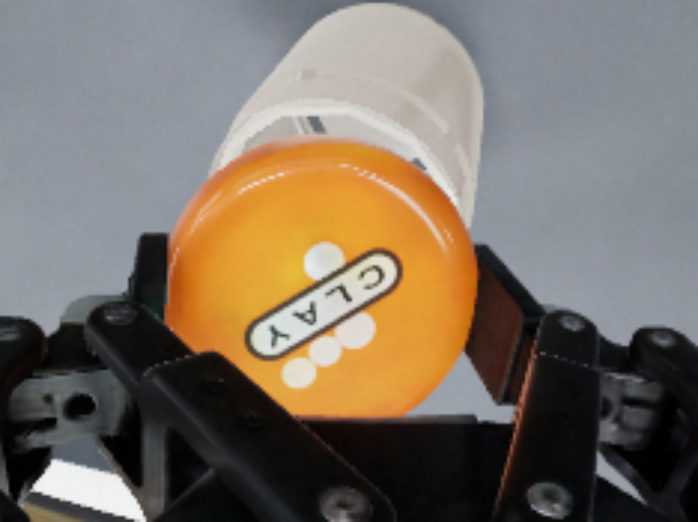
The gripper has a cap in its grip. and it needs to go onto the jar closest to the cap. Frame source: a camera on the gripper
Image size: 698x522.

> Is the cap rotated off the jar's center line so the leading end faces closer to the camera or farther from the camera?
Farther
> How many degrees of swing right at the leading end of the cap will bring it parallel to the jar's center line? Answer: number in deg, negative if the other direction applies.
17
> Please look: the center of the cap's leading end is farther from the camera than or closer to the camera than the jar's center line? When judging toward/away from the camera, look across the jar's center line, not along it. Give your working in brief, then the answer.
Leading end at (317, 286), jar at (330, 224)
Gap along the axis ≈ 18.9 mm
Pushed straight on, it lands at (335, 242)
Its miss has a component of 14.5 px farther from the camera
Scale that way ≈ 3.22 px/mm
Offset = 14.5 / 3.22 = 4.5 mm
Final answer: Farther
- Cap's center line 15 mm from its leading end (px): (328, 311)
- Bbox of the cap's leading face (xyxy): [162, 133, 461, 418]
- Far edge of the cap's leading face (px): (276, 417)
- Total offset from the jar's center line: 5.4 mm
